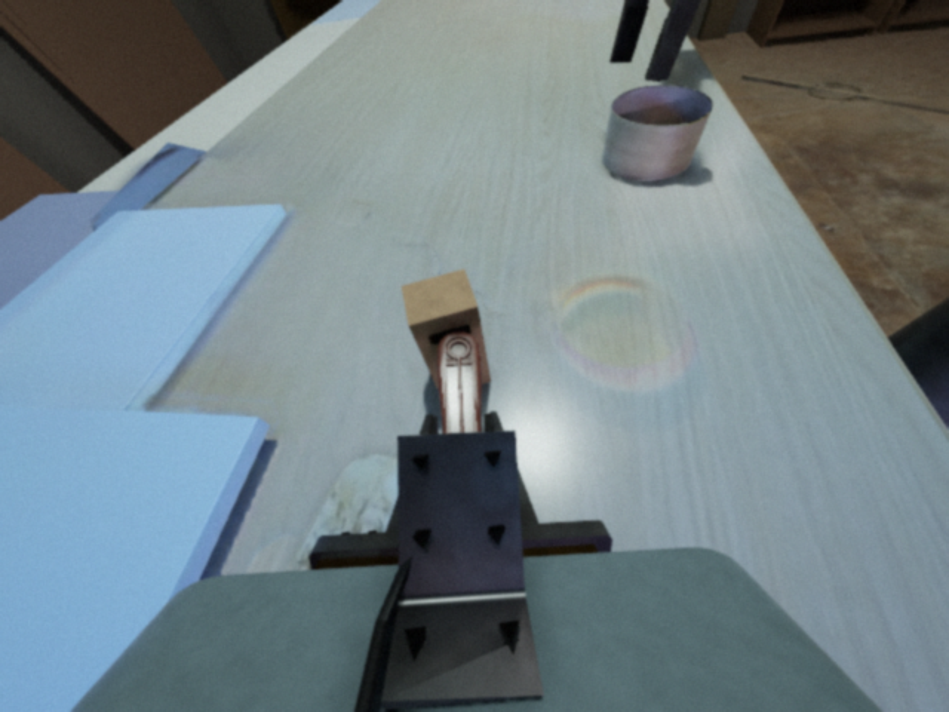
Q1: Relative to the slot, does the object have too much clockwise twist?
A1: Yes.
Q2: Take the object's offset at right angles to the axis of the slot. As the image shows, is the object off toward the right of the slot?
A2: Yes
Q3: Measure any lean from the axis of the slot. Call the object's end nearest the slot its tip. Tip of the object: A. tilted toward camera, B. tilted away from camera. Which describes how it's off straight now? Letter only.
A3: A
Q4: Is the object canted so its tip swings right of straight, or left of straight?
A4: Right
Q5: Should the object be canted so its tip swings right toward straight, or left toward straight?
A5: Left
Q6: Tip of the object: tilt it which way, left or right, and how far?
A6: 11° to the left
